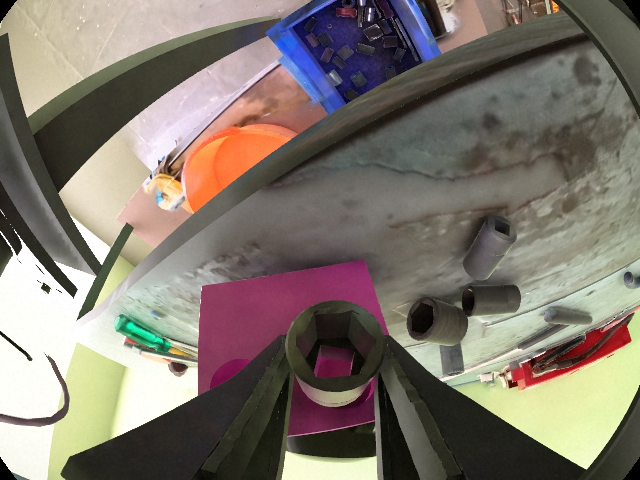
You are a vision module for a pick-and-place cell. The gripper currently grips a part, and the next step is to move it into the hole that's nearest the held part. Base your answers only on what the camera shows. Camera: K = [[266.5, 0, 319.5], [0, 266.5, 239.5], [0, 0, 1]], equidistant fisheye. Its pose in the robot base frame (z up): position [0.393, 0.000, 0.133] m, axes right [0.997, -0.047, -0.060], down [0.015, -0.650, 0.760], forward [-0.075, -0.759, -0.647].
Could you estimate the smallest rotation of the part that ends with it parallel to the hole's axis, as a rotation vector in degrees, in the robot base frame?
[2, 0, 1]
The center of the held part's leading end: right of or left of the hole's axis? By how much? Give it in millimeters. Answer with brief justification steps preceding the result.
Leading end at (333, 373), hole at (343, 375)
Gap along the axis ≈ 12.5 mm
Pushed straight in, it lands at (333, 378)
Its miss has a component of 9.5 px left
Scale that way ≈ 2.23 px/mm
Offset = 9.5 / 2.23 = 4.3 mm
So: 4.3 mm left
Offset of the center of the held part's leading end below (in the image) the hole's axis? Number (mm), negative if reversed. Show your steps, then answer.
Leading end at (333, 373), hole at (343, 375)
Gap along the axis ≈ 12.5 mm
Pushed straight in, it lands at (333, 378)
Its miss has a component of 3.0 px down in the image
Scale that way ≈ 2.1 px/mm
Offset = 3.0 / 2.1 = 1.4 mm
So: 1.4
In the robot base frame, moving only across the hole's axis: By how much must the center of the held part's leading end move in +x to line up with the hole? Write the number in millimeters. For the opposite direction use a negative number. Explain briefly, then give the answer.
Move right ≈ 4.3 mm, along [1.00, 0.00, -0.06]
Move down in the image ≈ -1.4 mm, along [0.06, 0.00, 1.00]
x: 4.3 × 1.0 + -1.4 × 0.06 = 4.2 mm
So: 4.2
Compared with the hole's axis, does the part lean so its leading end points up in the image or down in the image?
Down
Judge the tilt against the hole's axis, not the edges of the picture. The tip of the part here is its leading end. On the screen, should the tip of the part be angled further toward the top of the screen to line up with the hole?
Yes
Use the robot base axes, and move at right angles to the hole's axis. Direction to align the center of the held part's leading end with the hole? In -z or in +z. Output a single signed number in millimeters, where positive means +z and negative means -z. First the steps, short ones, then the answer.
Move right ≈ 4.3 mm, along [1.00, 0.00, -0.06]
Move down in the image ≈ -1.4 mm, along [0.06, 0.00, 1.00]
z: 4.3 × -0.06 + -1.4 × 1.0 = -1.7 mm
So: -1.7
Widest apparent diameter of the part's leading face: 70 px
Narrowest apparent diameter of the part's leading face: 65 px
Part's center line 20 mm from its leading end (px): (334, 360)
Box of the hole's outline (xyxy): [308, 343, 377, 409]
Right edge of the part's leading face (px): (368, 372)
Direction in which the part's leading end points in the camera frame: [0.03, 0.67, 0.74]
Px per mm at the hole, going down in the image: 2.1
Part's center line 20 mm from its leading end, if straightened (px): (333, 361)
